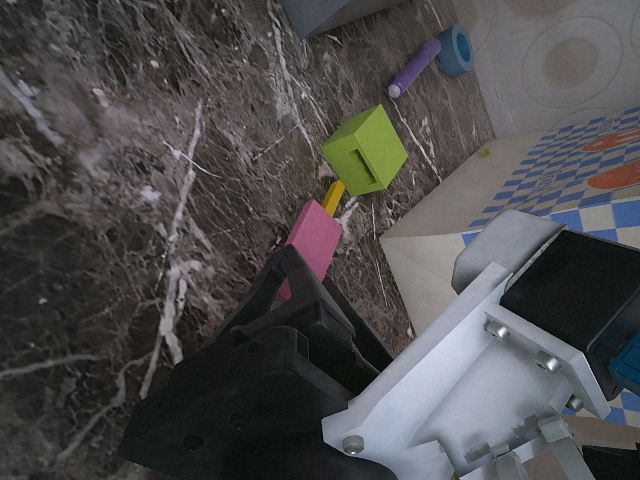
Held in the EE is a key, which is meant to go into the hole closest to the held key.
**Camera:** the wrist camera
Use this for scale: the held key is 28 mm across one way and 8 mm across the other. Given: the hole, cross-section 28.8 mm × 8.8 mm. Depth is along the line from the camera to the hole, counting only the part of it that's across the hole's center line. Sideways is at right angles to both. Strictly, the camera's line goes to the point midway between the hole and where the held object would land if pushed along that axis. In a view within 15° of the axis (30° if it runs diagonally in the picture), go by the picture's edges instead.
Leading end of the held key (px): [339, 182]
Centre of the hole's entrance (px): [362, 167]
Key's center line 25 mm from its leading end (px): [327, 208]
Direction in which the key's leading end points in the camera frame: [0.32, -0.75, 0.57]
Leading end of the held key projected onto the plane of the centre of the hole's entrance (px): [355, 163]
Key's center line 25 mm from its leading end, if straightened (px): [320, 205]

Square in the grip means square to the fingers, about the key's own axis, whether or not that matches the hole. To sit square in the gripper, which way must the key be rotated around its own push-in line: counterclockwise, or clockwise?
It must be rotated clockwise, by 6 degrees.

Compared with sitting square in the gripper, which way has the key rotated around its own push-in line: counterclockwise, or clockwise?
It has rotated counterclockwise, by 6 degrees.

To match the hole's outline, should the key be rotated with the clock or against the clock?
with

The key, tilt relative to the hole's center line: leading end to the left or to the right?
Left
